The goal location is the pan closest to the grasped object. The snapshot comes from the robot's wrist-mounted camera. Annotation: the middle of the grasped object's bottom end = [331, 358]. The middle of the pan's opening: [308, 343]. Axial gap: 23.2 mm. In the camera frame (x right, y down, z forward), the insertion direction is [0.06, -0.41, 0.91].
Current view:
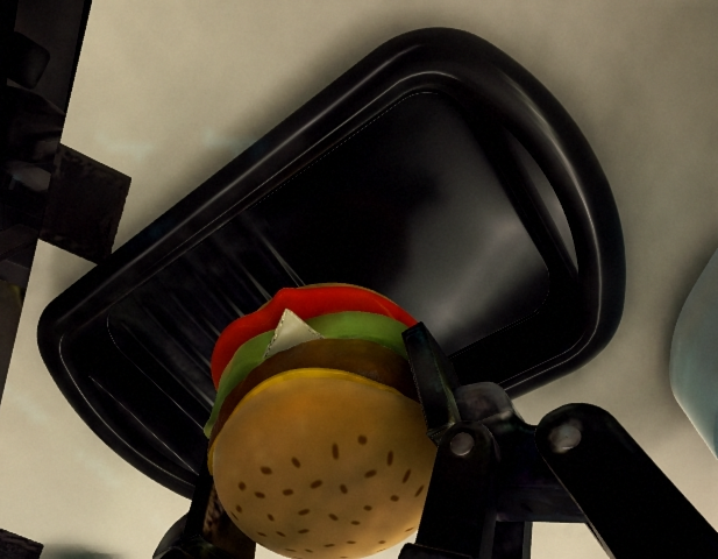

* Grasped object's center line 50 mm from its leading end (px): [335, 485]
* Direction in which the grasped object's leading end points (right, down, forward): [-0.05, -0.54, 0.84]

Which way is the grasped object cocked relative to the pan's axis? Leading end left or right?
Left

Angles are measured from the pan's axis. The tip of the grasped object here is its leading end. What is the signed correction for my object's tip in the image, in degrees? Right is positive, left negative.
8°

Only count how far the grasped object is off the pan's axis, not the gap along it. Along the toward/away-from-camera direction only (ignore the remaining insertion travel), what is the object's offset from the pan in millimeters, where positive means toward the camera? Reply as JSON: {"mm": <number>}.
{"mm": 11.1}

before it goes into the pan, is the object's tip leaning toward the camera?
yes

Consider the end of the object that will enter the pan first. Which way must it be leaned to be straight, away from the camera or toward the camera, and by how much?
Away from the camera, 7°
